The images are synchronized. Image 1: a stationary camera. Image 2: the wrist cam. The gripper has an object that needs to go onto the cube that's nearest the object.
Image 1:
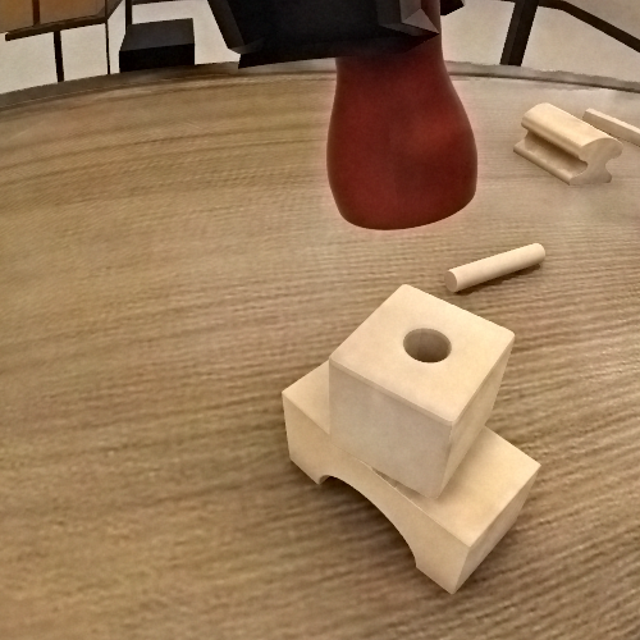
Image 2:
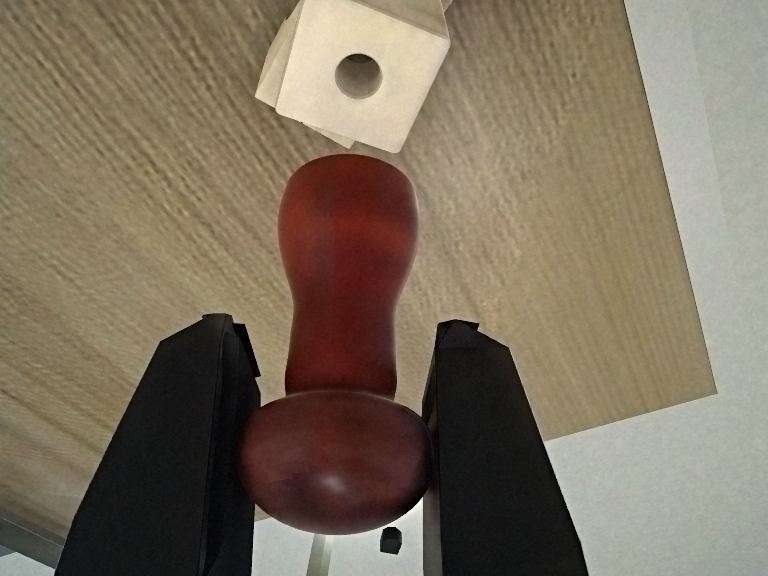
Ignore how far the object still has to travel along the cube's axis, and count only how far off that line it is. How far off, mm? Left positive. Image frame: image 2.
0.7 mm
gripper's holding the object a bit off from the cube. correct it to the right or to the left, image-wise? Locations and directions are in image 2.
to the right
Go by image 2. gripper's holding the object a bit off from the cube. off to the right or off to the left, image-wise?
to the left
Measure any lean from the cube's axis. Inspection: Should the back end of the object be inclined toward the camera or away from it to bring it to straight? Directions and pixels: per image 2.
The back end should be inclined 15.5° toward the camera.
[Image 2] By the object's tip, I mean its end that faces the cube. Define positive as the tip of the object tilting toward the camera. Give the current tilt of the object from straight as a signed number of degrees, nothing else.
15.5
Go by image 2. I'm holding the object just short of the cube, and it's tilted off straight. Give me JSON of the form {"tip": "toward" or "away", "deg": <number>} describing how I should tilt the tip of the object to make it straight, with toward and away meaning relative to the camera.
{"tip": "away", "deg": 15.5}
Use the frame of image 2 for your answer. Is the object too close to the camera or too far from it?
Too far
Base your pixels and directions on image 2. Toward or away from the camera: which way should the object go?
Toward the camera
